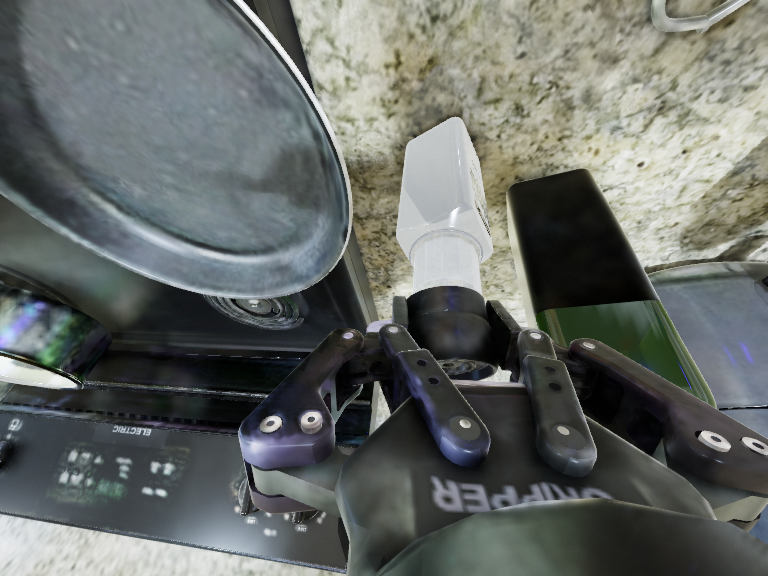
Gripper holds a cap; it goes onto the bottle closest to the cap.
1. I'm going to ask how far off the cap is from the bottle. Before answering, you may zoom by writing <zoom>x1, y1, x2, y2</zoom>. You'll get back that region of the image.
<zoom>360, 230, 530, 400</zoom>
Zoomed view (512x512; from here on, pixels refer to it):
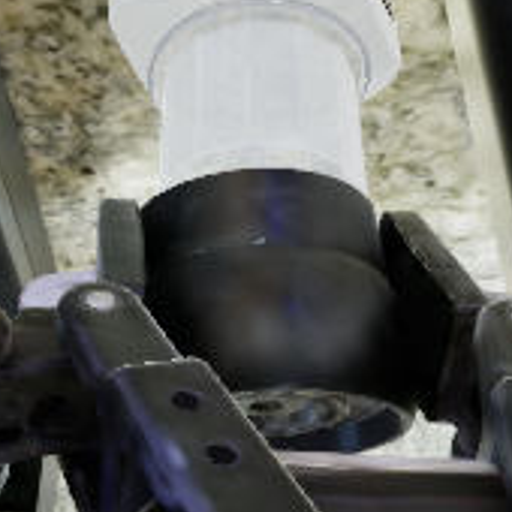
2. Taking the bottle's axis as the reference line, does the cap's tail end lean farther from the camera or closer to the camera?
farther
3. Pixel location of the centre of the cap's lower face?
[249, 230]
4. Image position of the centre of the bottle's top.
[258, 205]
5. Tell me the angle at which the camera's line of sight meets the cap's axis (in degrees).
63
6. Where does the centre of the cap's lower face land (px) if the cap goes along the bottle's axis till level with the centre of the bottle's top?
[249, 200]
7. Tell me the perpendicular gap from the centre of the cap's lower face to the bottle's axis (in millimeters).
2.4
